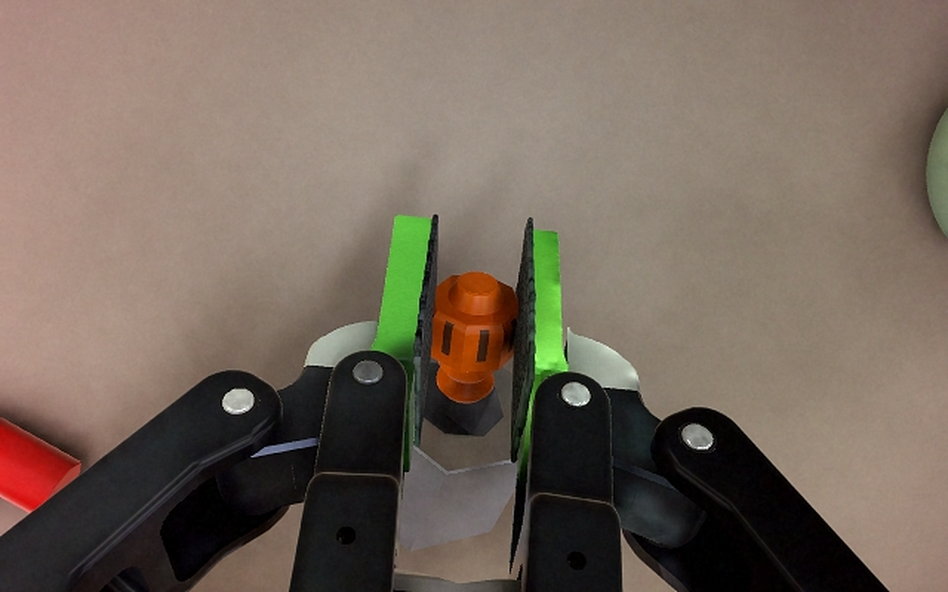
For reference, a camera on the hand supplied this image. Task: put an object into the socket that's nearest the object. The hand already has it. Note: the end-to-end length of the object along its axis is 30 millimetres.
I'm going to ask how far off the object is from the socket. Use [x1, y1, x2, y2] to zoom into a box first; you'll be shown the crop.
[340, 230, 600, 490]
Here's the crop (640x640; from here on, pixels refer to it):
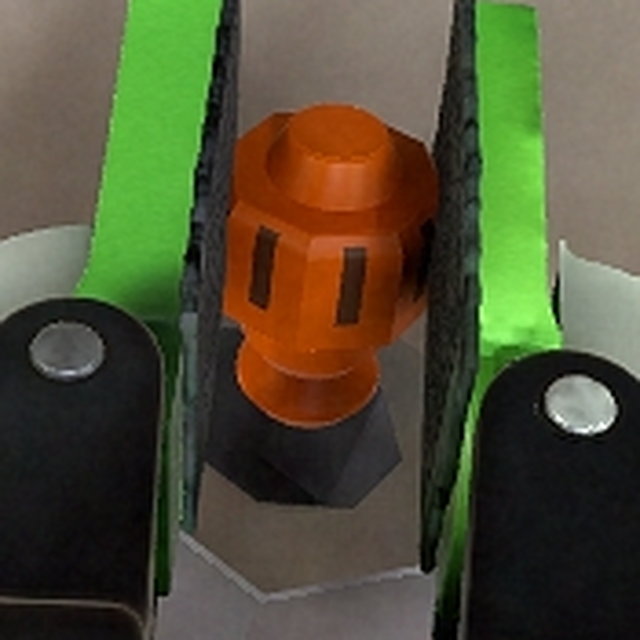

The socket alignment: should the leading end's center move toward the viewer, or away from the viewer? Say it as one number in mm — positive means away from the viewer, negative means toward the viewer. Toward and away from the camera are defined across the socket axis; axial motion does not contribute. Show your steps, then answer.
Leading end at x=304, y=391, socket at x=285, y=414
Gap along the axis ≈ 6.6 mm
Pushed straight in, it lands at x=283, y=438
Its miss has a component of 22.7 px toward the viewer
Scale that way ≈ 7.22 px/mm
Offset = 22.7 / 7.22 = 3.1 mm
Answer: +3.1

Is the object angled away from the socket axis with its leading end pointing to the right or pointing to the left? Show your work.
Leading end at x=304, y=391
30 mm back along its center line: x=338, y=130
If it were straight, that would be at x=417, y=147
The difference has a component of 77.9 px to the left
At about 12.03 px/mm, that's 77.9 / 12.03 = 6.5 mm
Its tail end leans asin(6.5 / 30) = 13° that way, so its leading end points to the right
Answer: Right
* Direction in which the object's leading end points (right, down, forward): [-0.10, 0.80, 0.59]
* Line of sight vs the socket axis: 47 deg
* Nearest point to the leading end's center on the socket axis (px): x=306, y=367
